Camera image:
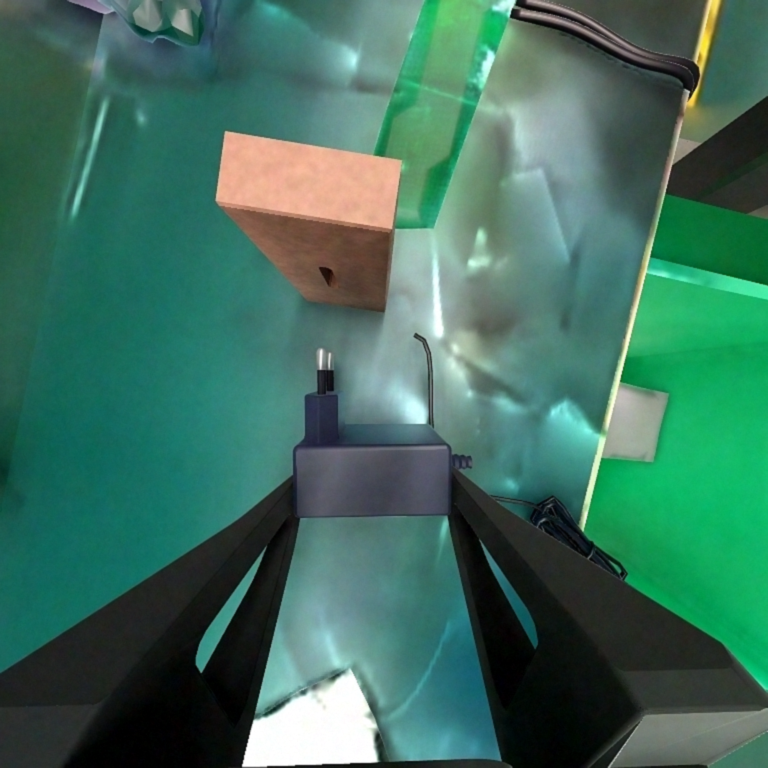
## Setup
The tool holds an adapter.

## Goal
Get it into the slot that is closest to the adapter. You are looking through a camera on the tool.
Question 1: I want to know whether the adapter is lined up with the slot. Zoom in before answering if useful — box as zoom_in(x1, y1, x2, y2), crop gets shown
zoom_in(150, 220, 460, 530)
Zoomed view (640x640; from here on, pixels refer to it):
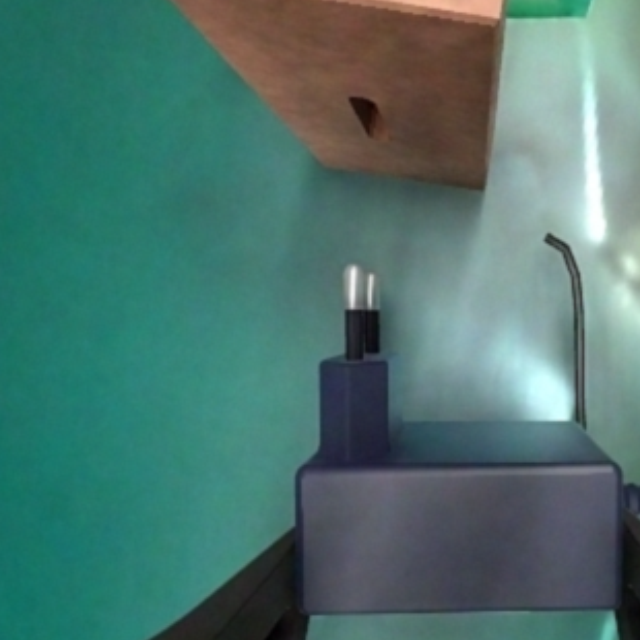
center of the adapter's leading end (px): (363, 267)
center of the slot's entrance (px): (372, 121)
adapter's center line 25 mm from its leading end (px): (364, 384)
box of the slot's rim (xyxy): [348, 97, 391, 141]
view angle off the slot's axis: 71 deg
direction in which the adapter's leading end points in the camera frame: [0.00, -1.00, -0.04]
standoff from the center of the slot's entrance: 30.3 mm
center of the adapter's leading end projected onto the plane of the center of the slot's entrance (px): (383, 127)
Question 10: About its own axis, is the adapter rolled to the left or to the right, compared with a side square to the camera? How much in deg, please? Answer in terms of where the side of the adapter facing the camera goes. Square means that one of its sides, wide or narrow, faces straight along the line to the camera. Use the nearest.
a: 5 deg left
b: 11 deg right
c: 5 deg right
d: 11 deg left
d
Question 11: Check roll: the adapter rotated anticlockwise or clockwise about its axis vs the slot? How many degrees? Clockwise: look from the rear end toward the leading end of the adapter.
0 deg
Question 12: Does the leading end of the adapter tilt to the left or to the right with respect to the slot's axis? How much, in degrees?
9 deg left
